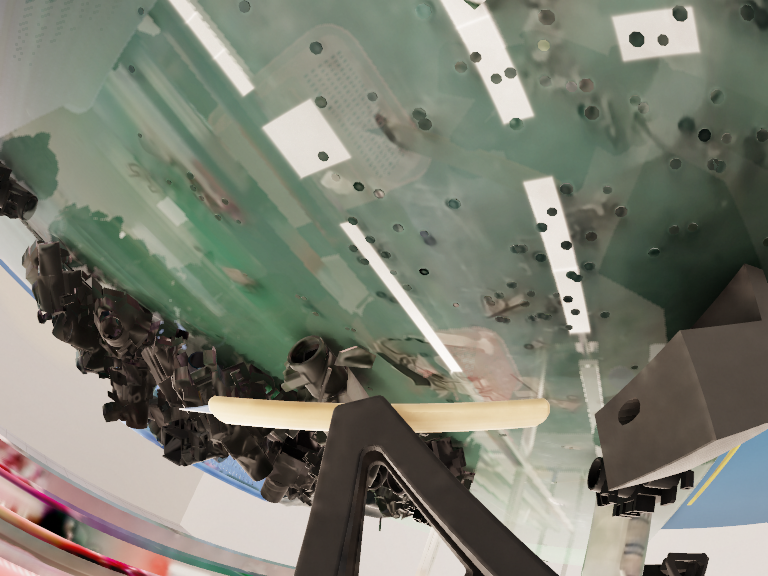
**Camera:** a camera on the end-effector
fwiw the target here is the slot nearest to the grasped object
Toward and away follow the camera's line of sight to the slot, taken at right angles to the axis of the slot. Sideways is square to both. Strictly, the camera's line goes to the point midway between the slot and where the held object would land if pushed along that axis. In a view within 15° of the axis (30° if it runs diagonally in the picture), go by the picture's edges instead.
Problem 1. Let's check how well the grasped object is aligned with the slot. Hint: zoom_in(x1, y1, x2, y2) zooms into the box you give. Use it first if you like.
zoom_in(320, 226, 670, 576)
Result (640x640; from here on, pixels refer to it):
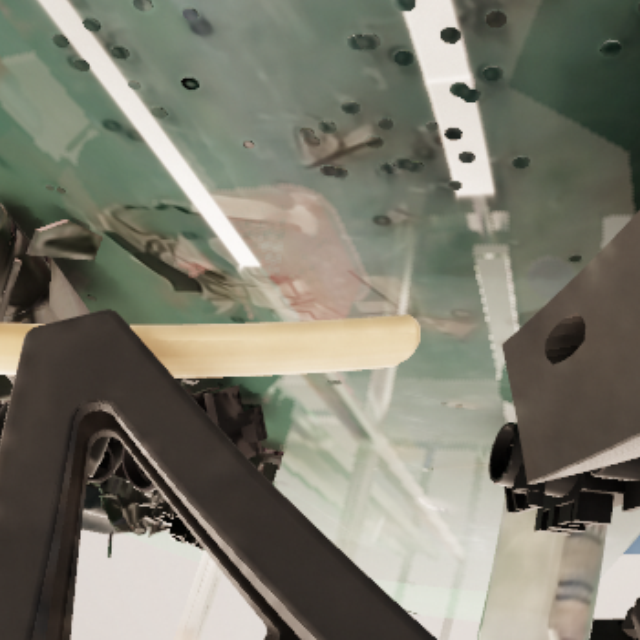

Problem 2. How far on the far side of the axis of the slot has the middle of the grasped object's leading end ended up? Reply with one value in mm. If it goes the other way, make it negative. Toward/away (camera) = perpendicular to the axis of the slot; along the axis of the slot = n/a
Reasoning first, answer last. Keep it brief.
Leading end at (409, 341), slot at (564, 339)
Gap along the axis ≈ 32.5 mm
Pushed straight in, it lands at (569, 319)
Its miss has a component of 7.0 px toward the camera
Scale that way ≈ 2.79 px/mm
Offset = 7.0 / 2.79 = 2.5 mm
=> -2.5

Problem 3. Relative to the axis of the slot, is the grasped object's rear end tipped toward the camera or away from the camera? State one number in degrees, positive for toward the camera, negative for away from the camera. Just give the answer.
0

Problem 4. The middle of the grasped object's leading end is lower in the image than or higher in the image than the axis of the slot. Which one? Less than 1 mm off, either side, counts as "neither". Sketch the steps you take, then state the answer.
Leading end at (409, 341), slot at (564, 339)
Gap along the axis ≈ 32.5 mm
Pushed straight in, it lands at (569, 319)
Its miss has a component of 18.4 px up in the image
Scale that way ≈ 5.4 px/mm
Offset = 18.4 / 5.4 = 3.4 mm
=> Higher
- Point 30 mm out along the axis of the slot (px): (419, 359)
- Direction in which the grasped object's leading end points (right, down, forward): [1.00, -0.02, -0.06]
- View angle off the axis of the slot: 58°
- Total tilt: 1°
